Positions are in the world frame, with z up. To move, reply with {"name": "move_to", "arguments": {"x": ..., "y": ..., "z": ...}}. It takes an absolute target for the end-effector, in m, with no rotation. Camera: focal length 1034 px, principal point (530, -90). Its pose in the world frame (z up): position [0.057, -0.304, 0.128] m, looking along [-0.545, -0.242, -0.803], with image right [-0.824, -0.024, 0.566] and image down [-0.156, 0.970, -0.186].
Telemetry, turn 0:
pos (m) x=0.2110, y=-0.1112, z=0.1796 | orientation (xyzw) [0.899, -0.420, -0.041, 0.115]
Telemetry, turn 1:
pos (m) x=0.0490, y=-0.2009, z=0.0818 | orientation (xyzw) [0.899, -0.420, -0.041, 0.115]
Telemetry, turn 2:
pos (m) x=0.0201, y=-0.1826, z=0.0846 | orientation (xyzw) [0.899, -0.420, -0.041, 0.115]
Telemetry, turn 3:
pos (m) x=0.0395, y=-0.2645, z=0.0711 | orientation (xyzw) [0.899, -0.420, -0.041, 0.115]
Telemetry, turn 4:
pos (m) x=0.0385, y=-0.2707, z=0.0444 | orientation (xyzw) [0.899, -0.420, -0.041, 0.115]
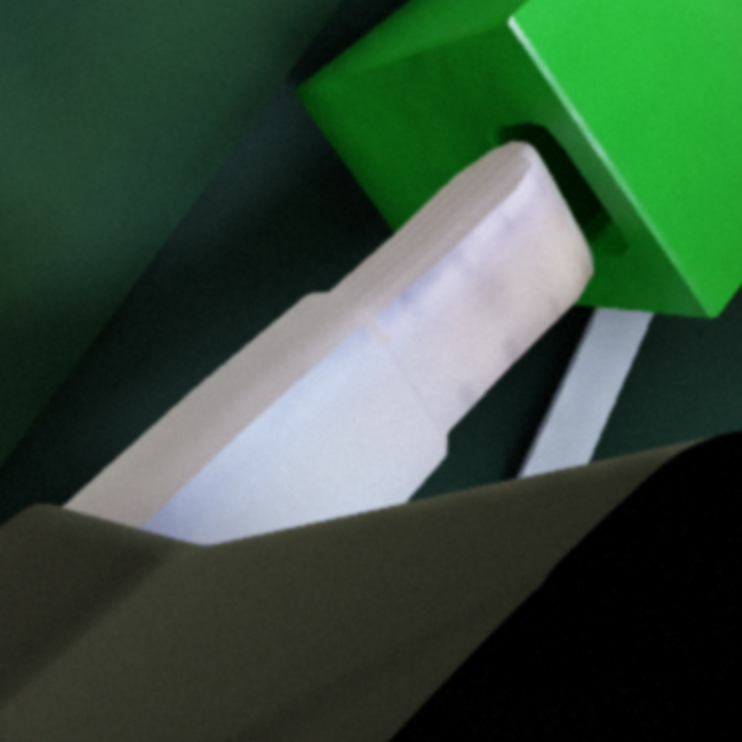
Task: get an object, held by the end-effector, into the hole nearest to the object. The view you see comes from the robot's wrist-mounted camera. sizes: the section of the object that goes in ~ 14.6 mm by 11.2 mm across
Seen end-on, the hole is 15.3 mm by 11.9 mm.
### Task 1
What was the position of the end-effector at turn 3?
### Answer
x=0.0395, y=-0.2645, z=0.0711
